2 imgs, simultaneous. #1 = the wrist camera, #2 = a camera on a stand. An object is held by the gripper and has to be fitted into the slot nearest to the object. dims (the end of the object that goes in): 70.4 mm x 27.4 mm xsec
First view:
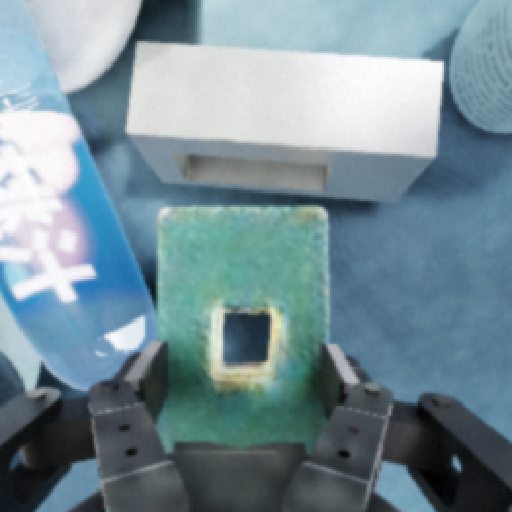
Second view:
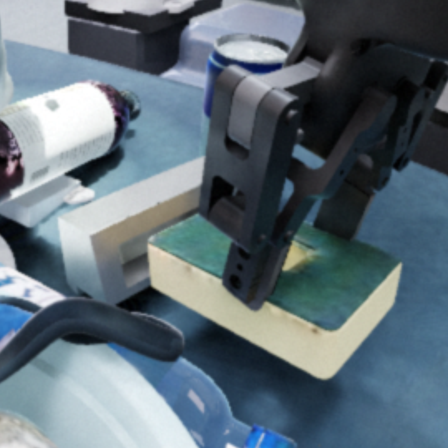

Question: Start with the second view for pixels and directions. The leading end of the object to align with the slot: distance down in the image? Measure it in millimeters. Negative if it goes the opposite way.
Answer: 7

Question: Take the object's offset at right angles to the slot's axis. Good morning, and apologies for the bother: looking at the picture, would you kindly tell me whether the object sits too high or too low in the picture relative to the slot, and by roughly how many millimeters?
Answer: Too high, by 7 mm

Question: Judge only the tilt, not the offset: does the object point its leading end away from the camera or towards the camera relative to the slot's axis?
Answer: Towards

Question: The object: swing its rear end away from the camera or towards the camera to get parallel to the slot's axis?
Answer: Towards

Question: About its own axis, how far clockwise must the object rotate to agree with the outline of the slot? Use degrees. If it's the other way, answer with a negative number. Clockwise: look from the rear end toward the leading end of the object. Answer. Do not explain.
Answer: -3.3

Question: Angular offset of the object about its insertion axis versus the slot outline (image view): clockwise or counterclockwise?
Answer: clockwise

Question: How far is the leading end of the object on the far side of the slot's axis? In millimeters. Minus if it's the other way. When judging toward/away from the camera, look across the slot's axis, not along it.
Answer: -7

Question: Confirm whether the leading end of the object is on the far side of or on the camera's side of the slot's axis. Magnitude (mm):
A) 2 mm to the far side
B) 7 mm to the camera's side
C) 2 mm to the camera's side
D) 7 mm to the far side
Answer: B
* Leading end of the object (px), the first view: (244, 212)
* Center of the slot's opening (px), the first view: (252, 173)
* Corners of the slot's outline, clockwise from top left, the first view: (170, 152), (333, 165), (324, 192), (185, 180)
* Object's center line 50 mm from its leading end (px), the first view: (244, 326)
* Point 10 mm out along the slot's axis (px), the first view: (250, 194)
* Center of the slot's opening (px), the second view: (171, 242)
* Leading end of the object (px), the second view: (192, 237)
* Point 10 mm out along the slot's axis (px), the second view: (181, 247)
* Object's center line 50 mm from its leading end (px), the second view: (264, 269)
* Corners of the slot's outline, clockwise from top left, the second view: (116, 245), (213, 199), (218, 239), (126, 288)
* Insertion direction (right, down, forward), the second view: [-0.71, -0.33, 0.63]
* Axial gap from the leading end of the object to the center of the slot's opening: 23 mm
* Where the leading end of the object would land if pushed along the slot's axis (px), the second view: (167, 227)
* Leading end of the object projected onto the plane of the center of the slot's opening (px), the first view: (249, 162)

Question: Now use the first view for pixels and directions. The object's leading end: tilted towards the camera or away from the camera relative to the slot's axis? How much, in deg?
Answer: Towards, 4.4°

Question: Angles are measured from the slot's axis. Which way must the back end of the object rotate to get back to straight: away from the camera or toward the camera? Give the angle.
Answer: Toward the camera, 4.4°

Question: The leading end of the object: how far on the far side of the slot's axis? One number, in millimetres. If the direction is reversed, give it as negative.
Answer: -10

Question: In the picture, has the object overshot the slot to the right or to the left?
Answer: It has overshot to the left.
